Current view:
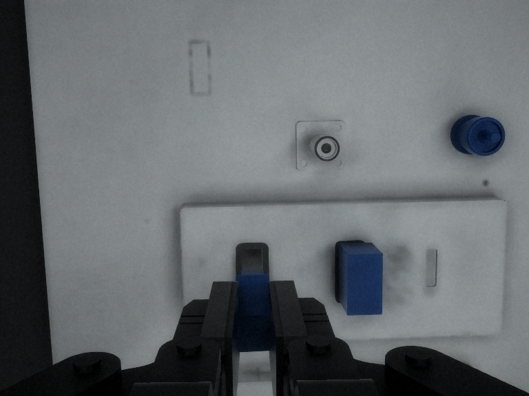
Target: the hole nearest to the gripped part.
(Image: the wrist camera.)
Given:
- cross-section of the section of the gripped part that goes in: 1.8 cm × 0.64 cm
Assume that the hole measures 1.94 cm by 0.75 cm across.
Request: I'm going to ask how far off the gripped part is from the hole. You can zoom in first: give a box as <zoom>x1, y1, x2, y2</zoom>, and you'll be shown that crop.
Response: <zoom>170, 210, 320, 360</zoom>
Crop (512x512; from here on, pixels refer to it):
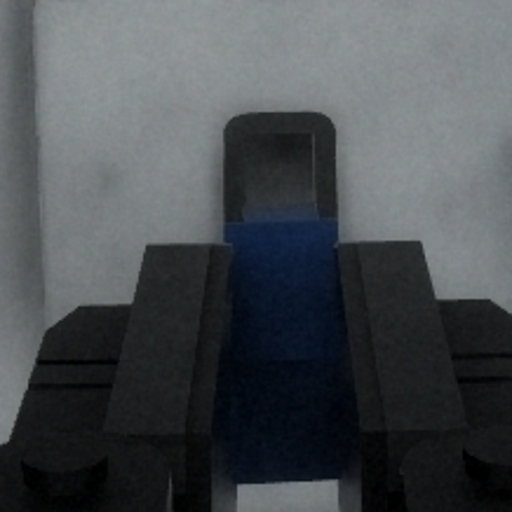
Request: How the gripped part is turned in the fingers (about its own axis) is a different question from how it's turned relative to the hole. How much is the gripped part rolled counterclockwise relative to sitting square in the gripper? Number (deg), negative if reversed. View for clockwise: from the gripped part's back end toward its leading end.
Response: 2
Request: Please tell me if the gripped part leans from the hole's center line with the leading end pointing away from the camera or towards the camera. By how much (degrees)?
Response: towards, 1°
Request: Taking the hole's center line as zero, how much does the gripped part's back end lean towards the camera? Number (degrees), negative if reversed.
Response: -1
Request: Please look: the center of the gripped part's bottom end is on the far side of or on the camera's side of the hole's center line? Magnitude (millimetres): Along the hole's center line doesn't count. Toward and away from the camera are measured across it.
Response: camera's side, 3 mm
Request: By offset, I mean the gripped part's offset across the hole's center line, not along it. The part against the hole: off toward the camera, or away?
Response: toward the camera
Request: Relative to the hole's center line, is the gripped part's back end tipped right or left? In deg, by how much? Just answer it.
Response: left, 1°
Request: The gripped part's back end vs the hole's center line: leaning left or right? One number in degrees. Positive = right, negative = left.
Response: -1
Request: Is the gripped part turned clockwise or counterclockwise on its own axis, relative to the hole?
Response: counterclockwise
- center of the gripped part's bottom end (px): (285, 300)
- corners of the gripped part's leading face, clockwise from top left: (243, 204), (316, 200), (326, 395), (253, 399)
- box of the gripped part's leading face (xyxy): [243, 200, 326, 399]
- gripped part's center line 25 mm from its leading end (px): (286, 412)
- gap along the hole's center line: 33 mm
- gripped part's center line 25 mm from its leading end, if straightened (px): (292, 407)
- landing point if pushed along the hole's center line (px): (277, 199)
